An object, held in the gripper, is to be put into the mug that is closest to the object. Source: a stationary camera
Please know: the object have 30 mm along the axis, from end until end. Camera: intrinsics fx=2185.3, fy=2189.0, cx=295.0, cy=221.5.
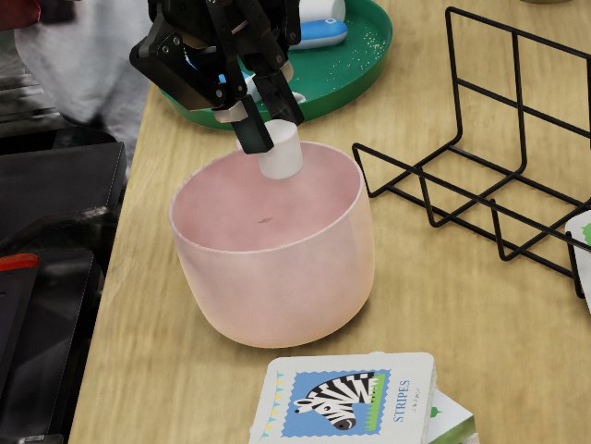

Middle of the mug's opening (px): (266, 200)
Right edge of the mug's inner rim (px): (360, 178)
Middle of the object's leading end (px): (282, 170)
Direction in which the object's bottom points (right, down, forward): [0.16, 0.83, 0.53]
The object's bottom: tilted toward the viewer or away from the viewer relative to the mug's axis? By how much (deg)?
1° toward
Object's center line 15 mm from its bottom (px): (278, 149)
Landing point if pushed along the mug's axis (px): (286, 189)
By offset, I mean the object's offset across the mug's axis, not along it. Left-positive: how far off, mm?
-13.9 mm
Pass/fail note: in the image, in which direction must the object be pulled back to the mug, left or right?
Left
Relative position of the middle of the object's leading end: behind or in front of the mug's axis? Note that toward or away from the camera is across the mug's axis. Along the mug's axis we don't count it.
Behind
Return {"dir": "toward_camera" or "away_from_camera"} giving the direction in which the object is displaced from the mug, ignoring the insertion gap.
{"dir": "away_from_camera"}
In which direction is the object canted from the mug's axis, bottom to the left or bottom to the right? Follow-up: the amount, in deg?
2° left
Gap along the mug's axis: 14.8 mm
